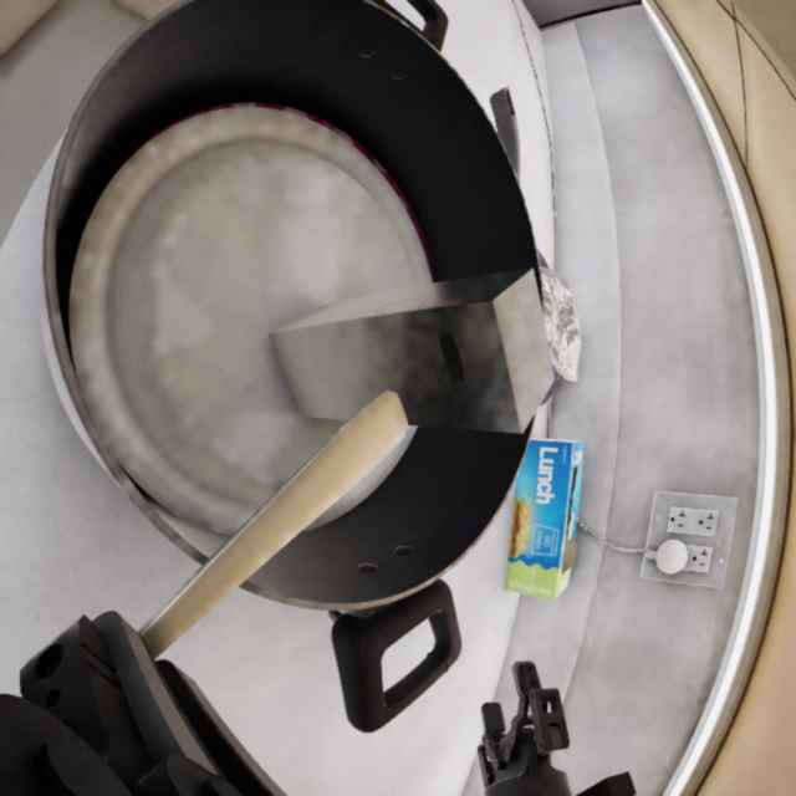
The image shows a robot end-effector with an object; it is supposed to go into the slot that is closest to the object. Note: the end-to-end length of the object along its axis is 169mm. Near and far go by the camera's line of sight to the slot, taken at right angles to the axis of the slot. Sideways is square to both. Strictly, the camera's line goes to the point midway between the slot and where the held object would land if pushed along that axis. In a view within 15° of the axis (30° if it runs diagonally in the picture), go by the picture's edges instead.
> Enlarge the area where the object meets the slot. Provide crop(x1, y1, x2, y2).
crop(230, 320, 540, 630)
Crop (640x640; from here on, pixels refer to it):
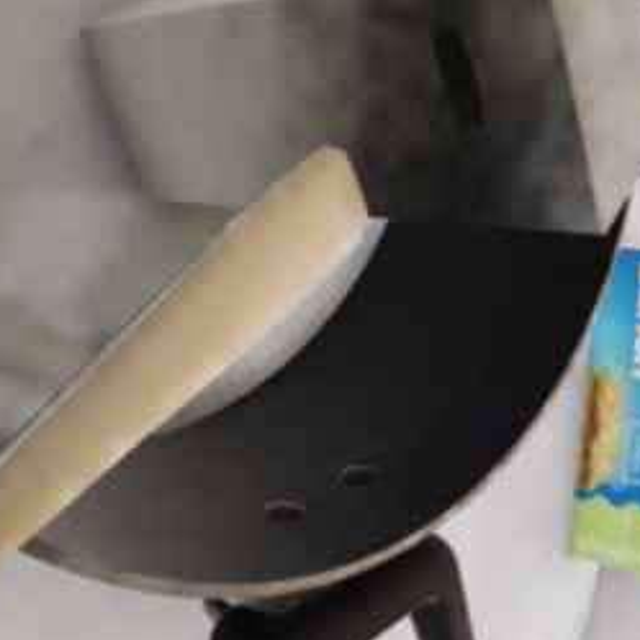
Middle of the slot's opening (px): (459, 81)
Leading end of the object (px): (353, 184)
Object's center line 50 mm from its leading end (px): (67, 453)
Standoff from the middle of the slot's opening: 0.0231 m
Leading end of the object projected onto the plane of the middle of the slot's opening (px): (440, 104)
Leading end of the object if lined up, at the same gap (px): (372, 161)
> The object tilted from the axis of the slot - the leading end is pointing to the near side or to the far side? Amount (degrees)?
0°
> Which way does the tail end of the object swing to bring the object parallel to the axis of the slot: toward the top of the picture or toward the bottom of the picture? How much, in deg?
Up, 1°
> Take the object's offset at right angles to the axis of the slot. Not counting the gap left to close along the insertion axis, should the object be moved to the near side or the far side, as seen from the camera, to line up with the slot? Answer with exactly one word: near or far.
near
